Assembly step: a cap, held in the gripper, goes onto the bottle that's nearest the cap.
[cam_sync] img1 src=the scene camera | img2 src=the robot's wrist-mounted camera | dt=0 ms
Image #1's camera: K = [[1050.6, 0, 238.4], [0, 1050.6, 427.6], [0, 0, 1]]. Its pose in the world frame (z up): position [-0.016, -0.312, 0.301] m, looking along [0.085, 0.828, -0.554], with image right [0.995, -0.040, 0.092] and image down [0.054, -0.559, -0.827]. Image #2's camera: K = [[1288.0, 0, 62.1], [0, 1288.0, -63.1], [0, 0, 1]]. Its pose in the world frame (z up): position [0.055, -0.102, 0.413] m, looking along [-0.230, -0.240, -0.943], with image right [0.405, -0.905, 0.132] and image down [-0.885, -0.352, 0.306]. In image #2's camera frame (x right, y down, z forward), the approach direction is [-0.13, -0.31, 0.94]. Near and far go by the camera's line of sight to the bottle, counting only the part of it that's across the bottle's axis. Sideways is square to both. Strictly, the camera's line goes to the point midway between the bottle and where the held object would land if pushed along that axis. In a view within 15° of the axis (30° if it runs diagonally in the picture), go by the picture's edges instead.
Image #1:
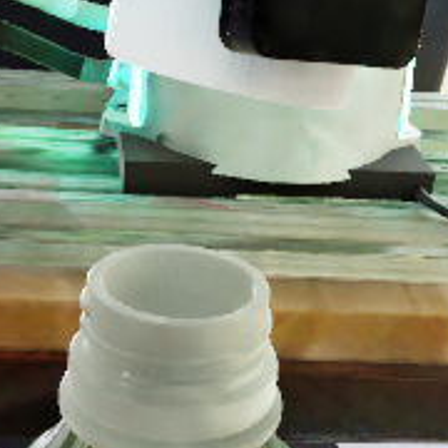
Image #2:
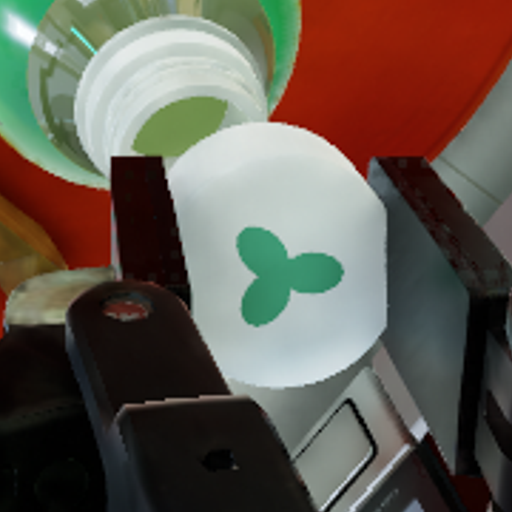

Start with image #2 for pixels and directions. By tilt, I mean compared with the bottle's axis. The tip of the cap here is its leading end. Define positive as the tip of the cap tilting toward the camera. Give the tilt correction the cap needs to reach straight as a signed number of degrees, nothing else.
13.3

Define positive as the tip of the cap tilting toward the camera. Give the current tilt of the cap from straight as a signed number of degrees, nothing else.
-13.3

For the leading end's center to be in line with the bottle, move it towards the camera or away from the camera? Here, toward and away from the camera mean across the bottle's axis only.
away

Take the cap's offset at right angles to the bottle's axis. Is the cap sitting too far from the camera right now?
No

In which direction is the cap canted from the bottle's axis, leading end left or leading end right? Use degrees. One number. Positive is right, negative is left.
0.7
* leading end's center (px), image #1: (226, 81)
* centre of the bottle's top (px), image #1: (178, 281)
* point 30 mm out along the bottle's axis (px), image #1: (193, 58)
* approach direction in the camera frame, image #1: [-0.09, 0.83, 0.55]
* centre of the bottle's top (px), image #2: (195, 158)
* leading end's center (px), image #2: (260, 230)
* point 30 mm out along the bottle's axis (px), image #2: (246, 262)
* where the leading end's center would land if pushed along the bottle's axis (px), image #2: (210, 137)
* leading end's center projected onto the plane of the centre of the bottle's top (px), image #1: (208, 285)

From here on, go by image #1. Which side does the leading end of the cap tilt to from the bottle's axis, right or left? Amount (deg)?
7.5° left
